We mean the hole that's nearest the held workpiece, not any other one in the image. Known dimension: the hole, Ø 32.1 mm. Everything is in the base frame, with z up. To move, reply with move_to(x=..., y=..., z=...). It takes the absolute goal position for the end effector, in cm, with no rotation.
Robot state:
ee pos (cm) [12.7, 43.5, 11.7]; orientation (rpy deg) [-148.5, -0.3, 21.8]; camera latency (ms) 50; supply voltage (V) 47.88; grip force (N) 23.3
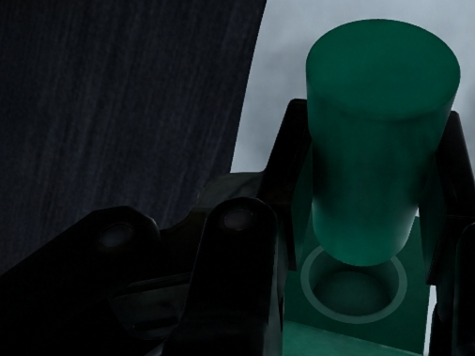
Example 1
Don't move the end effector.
move_to(x=12.7, y=43.5, z=11.7)
